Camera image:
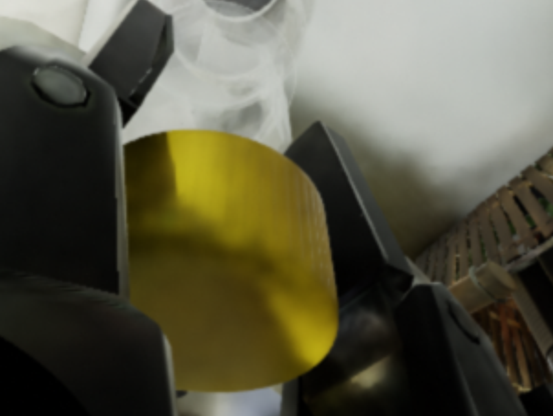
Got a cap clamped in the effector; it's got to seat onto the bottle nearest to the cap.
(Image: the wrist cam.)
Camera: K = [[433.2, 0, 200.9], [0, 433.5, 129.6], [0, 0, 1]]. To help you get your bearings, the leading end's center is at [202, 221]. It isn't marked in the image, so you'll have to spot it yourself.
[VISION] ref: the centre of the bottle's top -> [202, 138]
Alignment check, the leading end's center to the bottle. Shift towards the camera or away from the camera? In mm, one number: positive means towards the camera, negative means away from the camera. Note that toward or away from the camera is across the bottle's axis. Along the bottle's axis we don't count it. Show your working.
Leading end at [202, 221], bottle at [202, 138]
Gap along the axis ≈ 14.1 mm
Pushed straight on, it lands at [209, 158]
Its miss has a component of 18.8 px away from the camera
Scale that way ≈ 4.54 px/mm
Offset = 18.8 / 4.54 = 4.1 mm
Final answer: 4.1
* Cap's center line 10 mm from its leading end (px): [194, 282]
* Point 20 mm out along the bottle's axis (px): [187, 234]
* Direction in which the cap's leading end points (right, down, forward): [0.09, -0.61, 0.79]
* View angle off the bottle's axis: 39°
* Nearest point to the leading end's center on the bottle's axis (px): [192, 200]
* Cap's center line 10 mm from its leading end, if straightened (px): [194, 281]
